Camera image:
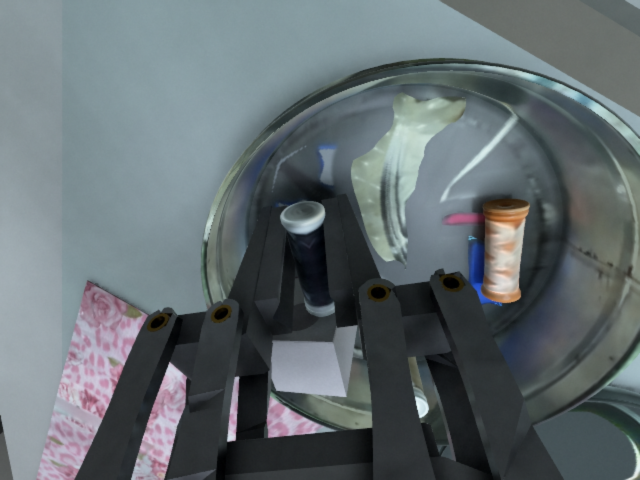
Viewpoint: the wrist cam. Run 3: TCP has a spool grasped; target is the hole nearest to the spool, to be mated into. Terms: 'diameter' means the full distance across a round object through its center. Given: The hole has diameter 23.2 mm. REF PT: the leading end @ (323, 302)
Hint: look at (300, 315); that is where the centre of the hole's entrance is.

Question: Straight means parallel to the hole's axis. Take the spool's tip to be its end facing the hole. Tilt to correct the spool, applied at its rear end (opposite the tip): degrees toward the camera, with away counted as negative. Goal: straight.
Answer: -12°
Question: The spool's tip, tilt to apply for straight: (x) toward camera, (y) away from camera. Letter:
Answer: x
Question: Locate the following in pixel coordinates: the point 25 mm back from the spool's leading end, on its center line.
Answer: (315, 269)
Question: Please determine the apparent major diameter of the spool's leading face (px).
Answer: 36
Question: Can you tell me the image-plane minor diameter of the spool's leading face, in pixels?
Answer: 27
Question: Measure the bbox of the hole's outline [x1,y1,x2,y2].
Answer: [279, 302, 320, 331]
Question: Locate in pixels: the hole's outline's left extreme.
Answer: (279, 321)
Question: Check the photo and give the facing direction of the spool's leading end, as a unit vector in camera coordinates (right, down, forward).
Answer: [0.17, 0.81, 0.57]
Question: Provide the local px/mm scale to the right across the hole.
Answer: 1.8
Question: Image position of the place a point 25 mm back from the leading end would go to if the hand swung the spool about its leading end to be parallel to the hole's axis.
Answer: (313, 263)
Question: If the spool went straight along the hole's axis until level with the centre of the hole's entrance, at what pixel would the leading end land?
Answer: (324, 309)
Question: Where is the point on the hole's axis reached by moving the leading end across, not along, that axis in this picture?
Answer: (298, 309)
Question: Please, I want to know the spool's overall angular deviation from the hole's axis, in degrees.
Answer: 12
